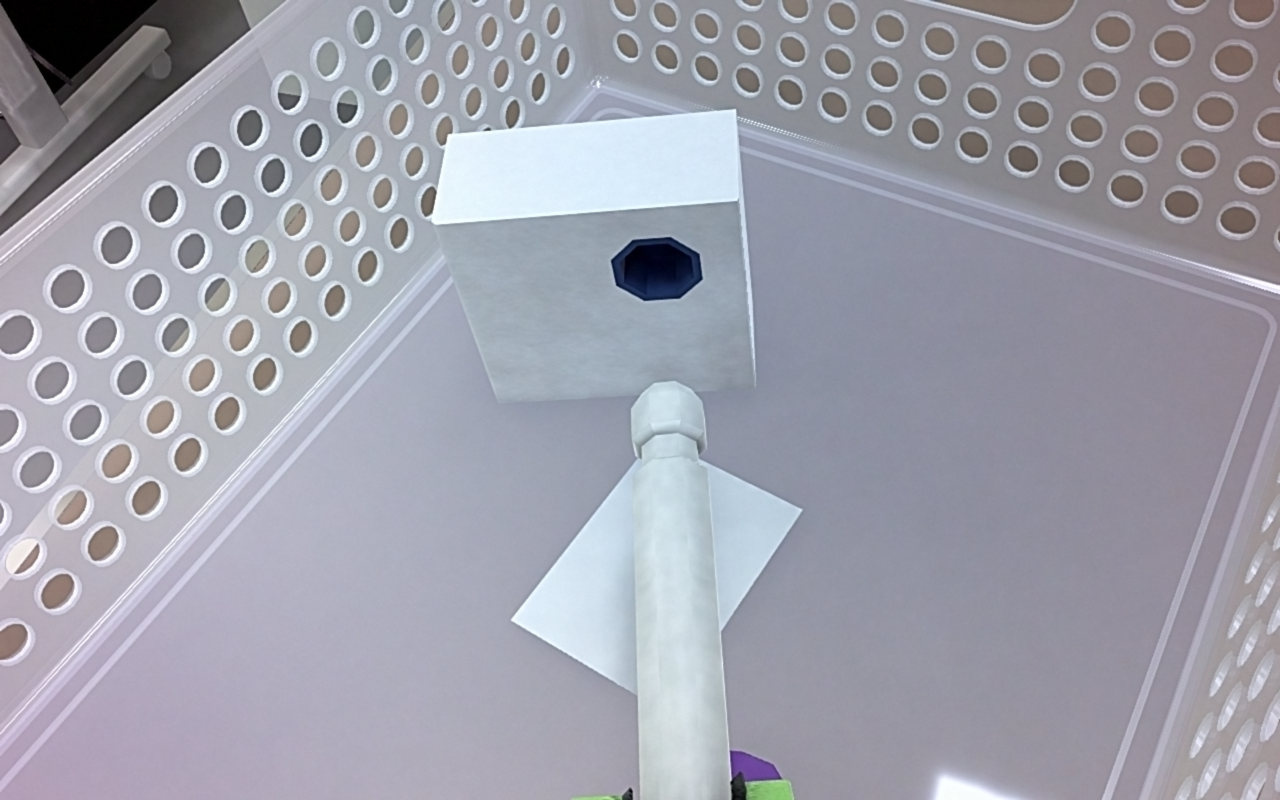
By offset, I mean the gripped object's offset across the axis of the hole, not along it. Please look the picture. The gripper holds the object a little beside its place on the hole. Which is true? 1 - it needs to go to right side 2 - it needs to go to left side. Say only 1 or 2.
2
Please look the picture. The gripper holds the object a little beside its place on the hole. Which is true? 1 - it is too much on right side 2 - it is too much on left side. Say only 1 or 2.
1
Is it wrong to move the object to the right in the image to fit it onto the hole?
Yes
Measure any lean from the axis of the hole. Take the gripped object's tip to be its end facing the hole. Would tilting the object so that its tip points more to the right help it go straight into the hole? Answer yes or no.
yes
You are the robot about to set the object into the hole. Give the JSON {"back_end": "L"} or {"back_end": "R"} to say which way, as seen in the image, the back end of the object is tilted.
{"back_end": "R"}
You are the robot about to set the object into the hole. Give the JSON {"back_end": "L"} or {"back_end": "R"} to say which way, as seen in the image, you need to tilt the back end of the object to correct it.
{"back_end": "L"}
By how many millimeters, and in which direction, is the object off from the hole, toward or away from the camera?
5.1 mm toward the camera
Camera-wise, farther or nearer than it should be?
Nearer
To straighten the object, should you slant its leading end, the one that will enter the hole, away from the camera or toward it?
toward
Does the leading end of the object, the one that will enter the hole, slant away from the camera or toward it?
away
